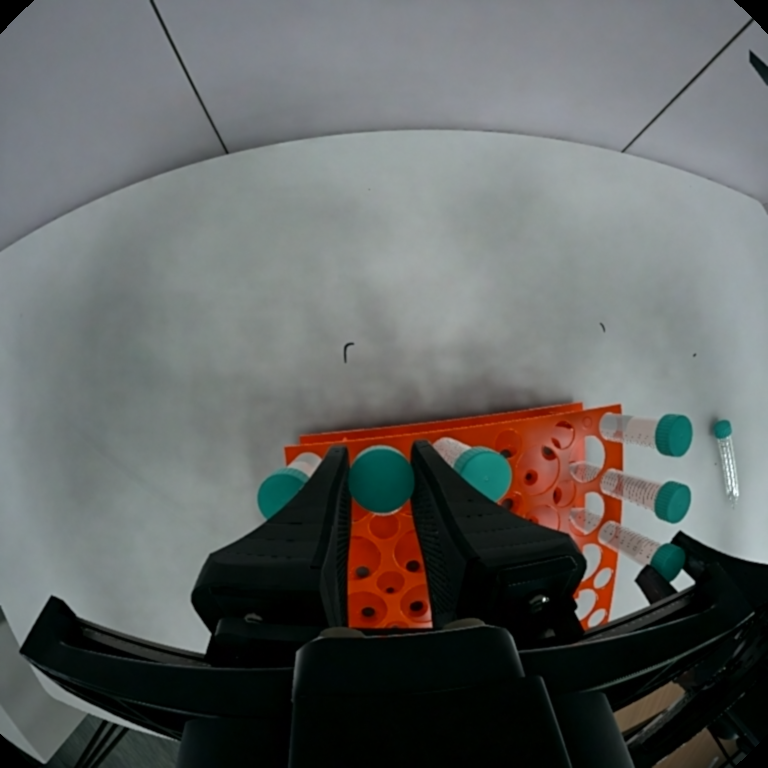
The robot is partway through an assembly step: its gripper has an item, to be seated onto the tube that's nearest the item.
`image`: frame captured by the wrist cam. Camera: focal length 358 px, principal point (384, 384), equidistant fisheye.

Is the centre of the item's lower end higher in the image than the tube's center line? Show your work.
Leading end at (380, 476), tube at (383, 493)
Gap along the axis ≈ 4.6 mm
Pushed straight on, it lands at (380, 473)
Its miss has a component of 20.0 px up in the image
Scale that way ≈ 2.71 px/mm
Offset = 20.0 / 2.71 = 7.4 mm
Answer: yes
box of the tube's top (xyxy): [360, 471, 407, 515]
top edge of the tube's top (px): (383, 470)
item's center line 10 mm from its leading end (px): (381, 481)
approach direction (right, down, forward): [-0.06, 0.03, 1.00]
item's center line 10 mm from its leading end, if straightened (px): (382, 483)
